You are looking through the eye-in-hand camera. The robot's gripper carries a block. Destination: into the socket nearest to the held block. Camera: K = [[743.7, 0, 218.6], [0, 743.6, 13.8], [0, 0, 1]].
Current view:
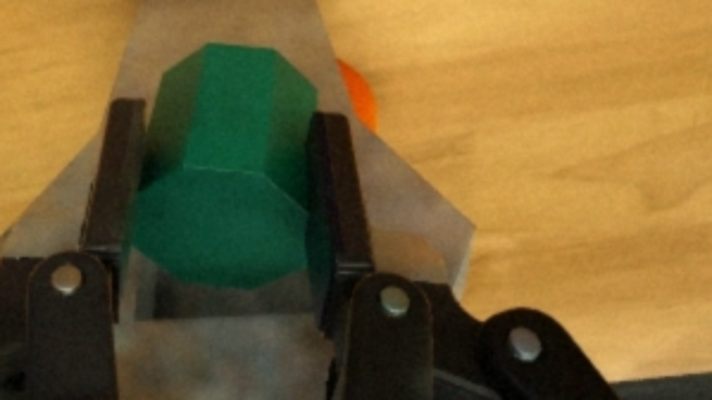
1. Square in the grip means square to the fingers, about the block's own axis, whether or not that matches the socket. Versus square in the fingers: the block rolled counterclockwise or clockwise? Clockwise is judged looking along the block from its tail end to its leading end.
Clockwise
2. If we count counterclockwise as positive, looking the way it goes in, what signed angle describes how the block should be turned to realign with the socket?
6°
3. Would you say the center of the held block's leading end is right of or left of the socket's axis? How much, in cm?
Right, 0.05 cm
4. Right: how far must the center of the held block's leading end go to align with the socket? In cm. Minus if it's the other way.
-0.05
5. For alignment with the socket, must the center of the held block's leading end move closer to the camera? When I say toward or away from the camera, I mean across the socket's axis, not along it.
Yes
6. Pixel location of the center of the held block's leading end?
(225, 216)
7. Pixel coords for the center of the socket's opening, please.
(226, 237)
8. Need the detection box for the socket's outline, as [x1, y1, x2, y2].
[133, 166, 321, 321]
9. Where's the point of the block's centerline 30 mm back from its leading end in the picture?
(230, 126)
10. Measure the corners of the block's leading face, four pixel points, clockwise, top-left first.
(198, 153), (269, 160), (258, 292), (174, 282)
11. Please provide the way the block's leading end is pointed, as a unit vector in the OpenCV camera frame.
[-0.03, 0.80, 0.59]
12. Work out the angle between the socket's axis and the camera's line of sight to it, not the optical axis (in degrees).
37 deg
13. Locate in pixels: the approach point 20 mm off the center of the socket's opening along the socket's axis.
(219, 180)
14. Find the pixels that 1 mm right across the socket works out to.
4.2
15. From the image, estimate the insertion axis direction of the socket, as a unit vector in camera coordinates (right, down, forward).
[0.09, 0.80, 0.59]
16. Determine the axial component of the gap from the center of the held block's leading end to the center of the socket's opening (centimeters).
0.39 cm
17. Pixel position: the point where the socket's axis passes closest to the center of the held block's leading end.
(225, 226)
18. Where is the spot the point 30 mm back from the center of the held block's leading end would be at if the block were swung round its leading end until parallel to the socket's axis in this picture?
(214, 126)
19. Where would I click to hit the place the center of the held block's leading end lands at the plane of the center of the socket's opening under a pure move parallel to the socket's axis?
(227, 227)
